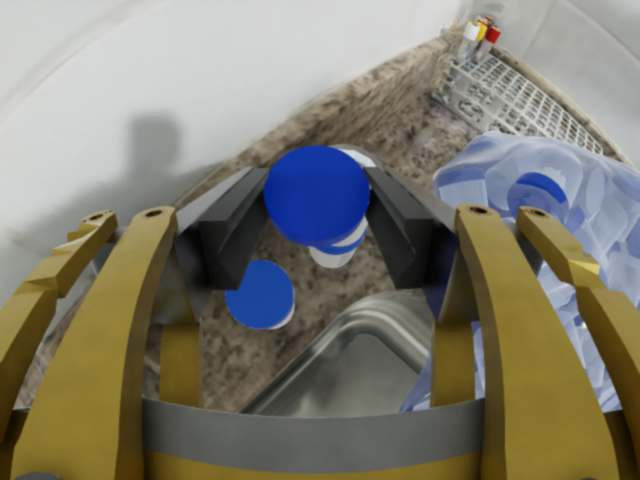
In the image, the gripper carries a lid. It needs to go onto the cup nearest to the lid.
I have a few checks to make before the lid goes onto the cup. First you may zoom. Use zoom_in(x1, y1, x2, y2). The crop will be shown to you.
zoom_in(160, 90, 420, 350)
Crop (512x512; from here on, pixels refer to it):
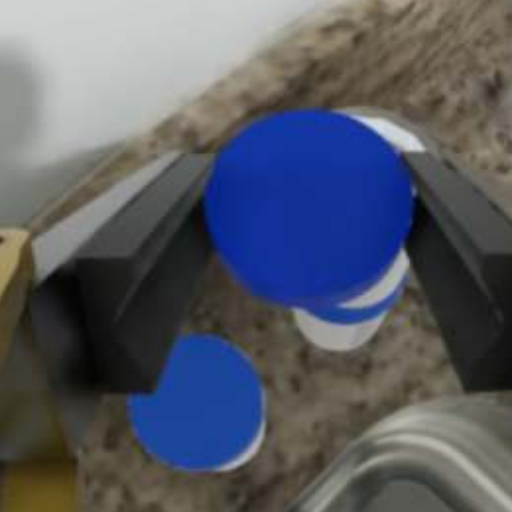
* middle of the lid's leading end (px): (308, 213)
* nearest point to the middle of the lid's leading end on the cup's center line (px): (369, 143)

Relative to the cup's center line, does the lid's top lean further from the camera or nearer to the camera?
nearer
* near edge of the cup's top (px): (360, 235)
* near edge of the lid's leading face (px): (297, 308)
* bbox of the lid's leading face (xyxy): [211, 132, 406, 308]
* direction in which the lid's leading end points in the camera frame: [-0.01, 0.29, 0.96]
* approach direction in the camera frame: [-0.01, 0.37, 0.93]

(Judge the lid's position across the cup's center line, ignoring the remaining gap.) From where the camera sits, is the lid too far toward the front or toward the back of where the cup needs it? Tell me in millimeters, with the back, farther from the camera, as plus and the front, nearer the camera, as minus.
-22.0 mm

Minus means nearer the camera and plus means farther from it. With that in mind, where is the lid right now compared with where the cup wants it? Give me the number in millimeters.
-22.0 mm
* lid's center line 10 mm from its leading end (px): (309, 193)
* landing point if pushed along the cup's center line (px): (308, 239)
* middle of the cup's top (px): (364, 172)

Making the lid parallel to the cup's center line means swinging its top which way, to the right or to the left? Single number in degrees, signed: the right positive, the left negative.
-1
